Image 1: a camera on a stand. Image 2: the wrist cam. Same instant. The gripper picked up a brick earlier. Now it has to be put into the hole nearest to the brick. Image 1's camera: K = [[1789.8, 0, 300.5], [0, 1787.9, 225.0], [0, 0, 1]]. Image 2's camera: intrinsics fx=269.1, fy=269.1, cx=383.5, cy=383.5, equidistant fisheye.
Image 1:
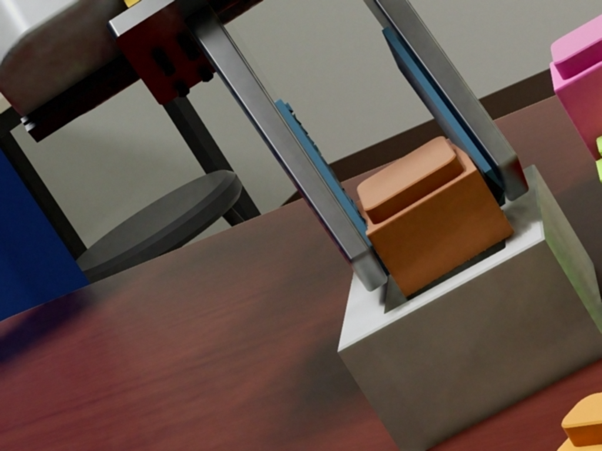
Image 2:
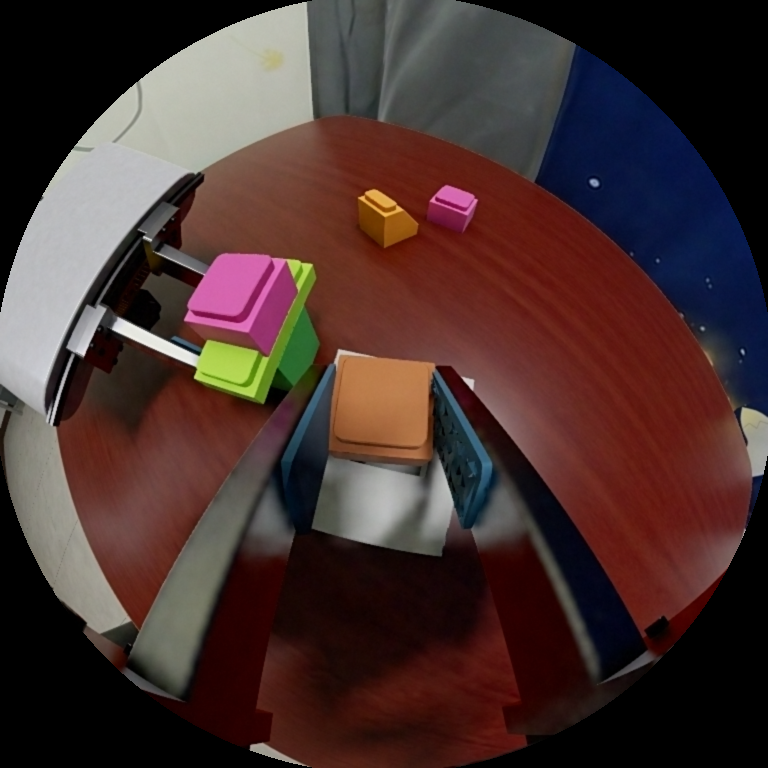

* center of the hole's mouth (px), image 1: (445, 260)
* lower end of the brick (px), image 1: (451, 247)
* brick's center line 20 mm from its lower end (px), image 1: (411, 183)
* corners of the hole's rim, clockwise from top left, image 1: (389, 271), (503, 209), (505, 247), (383, 314)
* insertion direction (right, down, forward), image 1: [0.52, 0.83, 0.20]
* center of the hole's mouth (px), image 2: (389, 422)
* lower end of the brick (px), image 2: (381, 420)
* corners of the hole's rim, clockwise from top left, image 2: (356, 370), (441, 390), (424, 477), (333, 456)
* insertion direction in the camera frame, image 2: [-0.02, 0.33, 0.94]
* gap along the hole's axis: 2.1 mm
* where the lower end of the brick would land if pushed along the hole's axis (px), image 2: (381, 421)
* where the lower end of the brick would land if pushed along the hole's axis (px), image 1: (455, 254)
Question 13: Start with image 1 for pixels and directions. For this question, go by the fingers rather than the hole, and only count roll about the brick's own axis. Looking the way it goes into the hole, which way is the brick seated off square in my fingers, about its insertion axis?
Clockwise
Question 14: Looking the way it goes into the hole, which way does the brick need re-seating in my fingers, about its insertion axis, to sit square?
Counterclockwise
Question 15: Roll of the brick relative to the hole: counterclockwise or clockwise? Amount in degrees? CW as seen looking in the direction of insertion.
counterclockwise, 8 degrees
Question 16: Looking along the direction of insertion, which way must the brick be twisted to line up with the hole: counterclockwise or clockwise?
clockwise
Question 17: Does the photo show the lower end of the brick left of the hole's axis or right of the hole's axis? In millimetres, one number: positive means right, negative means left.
3.0
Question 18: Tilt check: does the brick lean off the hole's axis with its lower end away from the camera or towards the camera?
away
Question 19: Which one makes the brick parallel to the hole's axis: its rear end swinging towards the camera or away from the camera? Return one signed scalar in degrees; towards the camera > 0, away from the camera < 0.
-4
